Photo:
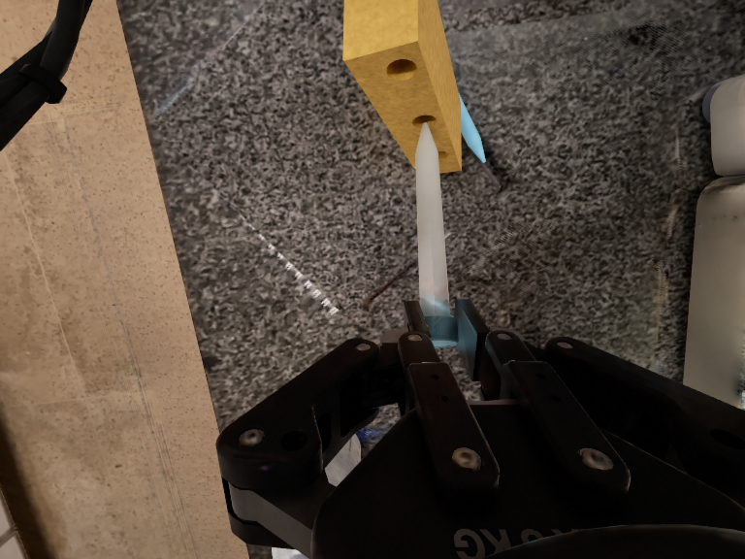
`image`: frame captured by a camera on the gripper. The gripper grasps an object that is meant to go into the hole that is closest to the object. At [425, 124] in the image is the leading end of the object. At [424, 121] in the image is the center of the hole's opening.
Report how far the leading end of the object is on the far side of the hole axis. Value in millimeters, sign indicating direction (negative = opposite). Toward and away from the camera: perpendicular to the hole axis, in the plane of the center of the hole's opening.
0.0
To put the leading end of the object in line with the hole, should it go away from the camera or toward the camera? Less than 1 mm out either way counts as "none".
none
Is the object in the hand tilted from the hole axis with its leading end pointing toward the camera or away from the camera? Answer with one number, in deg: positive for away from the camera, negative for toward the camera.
+15
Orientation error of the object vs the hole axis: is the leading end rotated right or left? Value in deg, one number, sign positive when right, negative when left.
-2
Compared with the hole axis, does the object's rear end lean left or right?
Right
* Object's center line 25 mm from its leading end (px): [426, 157]
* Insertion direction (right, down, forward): [0.01, -1.00, 0.09]
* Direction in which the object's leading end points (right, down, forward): [0.01, -0.94, 0.35]
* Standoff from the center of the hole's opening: 1.6 mm
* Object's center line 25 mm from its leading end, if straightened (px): [425, 164]
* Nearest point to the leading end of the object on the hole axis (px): [424, 124]
